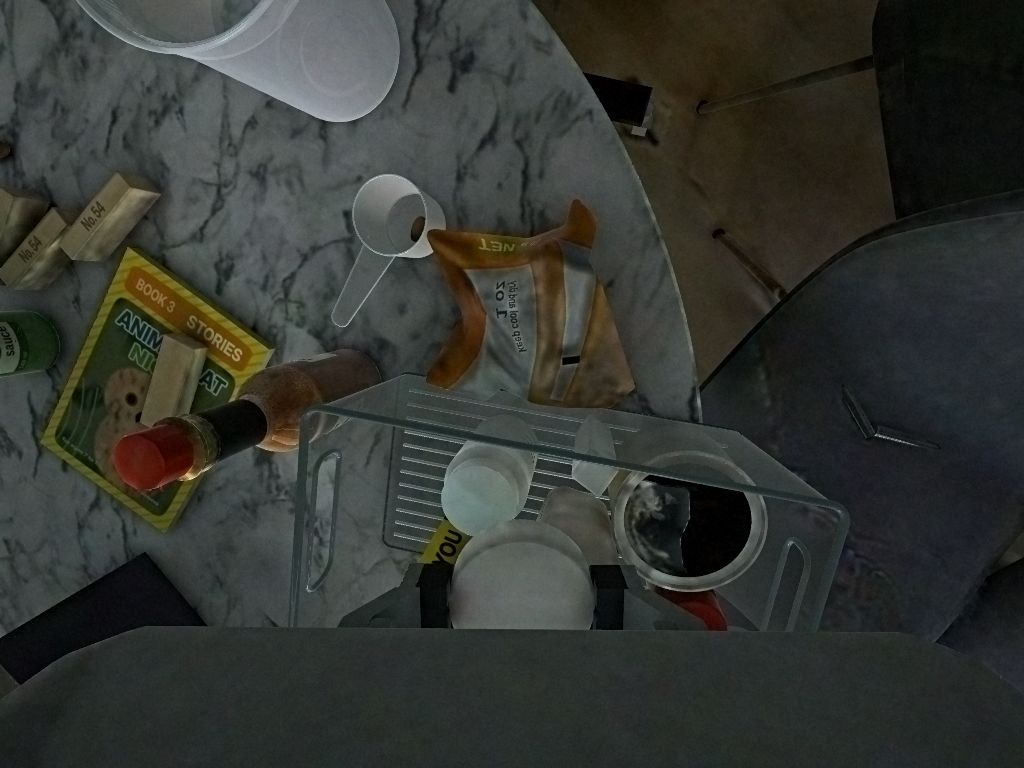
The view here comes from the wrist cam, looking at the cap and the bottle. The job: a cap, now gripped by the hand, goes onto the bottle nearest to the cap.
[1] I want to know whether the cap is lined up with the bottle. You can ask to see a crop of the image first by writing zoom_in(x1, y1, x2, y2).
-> zoom_in(390, 370, 720, 700)
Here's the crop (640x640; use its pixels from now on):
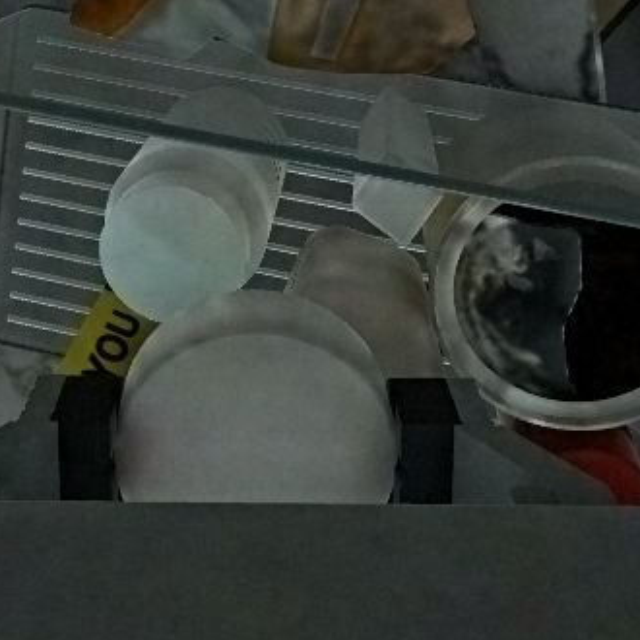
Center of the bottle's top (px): [171, 255]
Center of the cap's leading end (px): [254, 411]
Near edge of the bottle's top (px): [193, 189]
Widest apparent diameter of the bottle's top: 150 px
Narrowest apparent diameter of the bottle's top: 133 px
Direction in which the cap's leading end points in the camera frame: [0.01, -0.20, 0.98]
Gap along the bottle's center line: 87.0 mm
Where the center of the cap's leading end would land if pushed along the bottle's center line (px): [295, 219]
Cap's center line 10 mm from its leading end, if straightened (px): [247, 446]
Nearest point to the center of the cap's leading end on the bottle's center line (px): [71, 457]

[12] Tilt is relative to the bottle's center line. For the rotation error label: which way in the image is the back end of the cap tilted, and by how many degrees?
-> Right, 7°

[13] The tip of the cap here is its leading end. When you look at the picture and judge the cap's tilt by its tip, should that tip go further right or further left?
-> The tip should go further right.

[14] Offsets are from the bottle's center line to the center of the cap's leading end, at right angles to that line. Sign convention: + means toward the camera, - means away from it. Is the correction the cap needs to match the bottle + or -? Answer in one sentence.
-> The correction is -.
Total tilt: 8 degrees
